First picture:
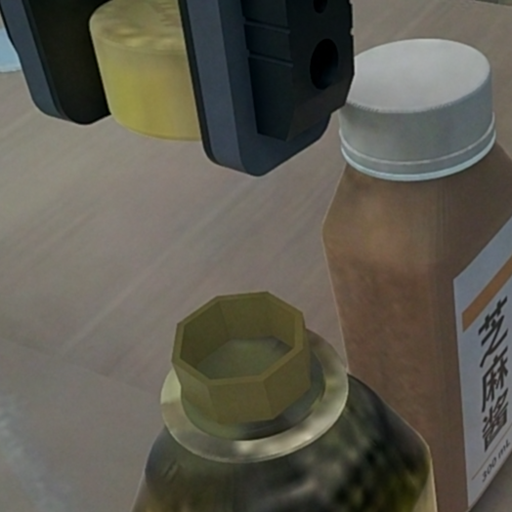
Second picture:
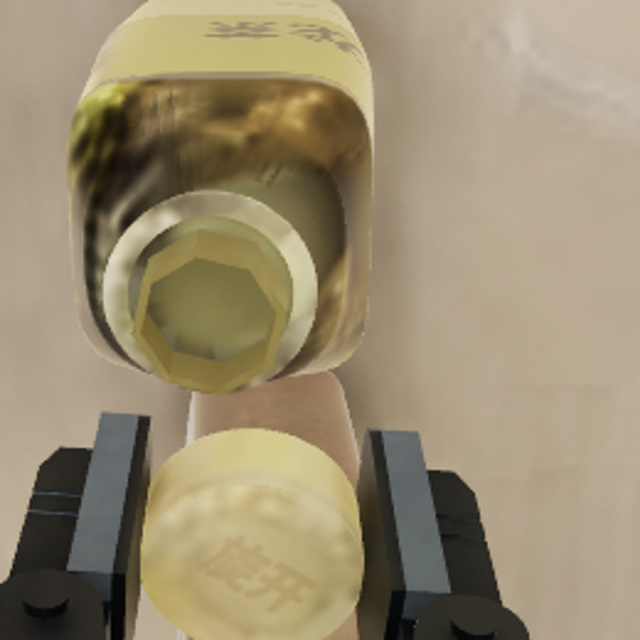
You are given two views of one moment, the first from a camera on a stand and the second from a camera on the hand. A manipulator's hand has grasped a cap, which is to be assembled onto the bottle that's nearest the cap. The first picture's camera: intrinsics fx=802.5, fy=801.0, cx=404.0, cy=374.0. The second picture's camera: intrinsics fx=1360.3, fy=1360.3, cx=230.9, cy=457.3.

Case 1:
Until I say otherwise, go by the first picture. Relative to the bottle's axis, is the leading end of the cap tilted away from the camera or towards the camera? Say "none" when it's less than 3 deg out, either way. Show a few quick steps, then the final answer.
If it were straight, the cap would be seen about 63° from end-on
It's seen about 68° from end-on
Its tail end leans 68 - 63 = 5° away from the camera, so its leading end points towards the camera
Answer: towards
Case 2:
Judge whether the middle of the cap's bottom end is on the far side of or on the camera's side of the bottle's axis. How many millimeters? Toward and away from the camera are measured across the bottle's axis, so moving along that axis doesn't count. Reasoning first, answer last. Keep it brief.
The first picture: leading end at (206, 105), bottle at (238, 335)
The second picture: leading end at (250, 513), bottle at (208, 324)
Let g be the gap along the axis, d the offset away from the first picture's camera, and s the offset to the right in the first picture
s ≈ 4.6 mm
In the first picture it looks 36.9 mm out along the axis: 0.73 g + 0.68 d - 0.01 s = 36.9
In the second picture it looks 9.5 mm across the axis (right is positive): 0.79 d - 0.61 s = 9.5
Solving: g = 36.1 mm, d = 15.6 mm
Answer: 15.6 mm to the far side
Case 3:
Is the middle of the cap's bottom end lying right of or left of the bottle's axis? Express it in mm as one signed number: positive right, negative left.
4.6
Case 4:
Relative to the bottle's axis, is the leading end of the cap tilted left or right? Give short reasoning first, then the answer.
Leading end at (206, 105)
10 mm back along its center line: (197, 41)
If it were straight, that would be at (191, 45)
The difference has a component of 6.5 px right
At about 6.67 px/mm, that's 6.5 / 6.67 = 1.0 mm
Its tail end leans asin(1.0 / 10) = 6° that way, so its leading end points left
Answer: left
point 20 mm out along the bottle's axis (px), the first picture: (214, 248)
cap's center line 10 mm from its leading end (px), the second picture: (248, 558)
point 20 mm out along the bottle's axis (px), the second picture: (201, 372)
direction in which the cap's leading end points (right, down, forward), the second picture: [0.04, -0.56, 0.83]
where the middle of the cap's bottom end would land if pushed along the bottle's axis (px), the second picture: (255, 407)
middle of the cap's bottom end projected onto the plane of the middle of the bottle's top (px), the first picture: (249, 277)
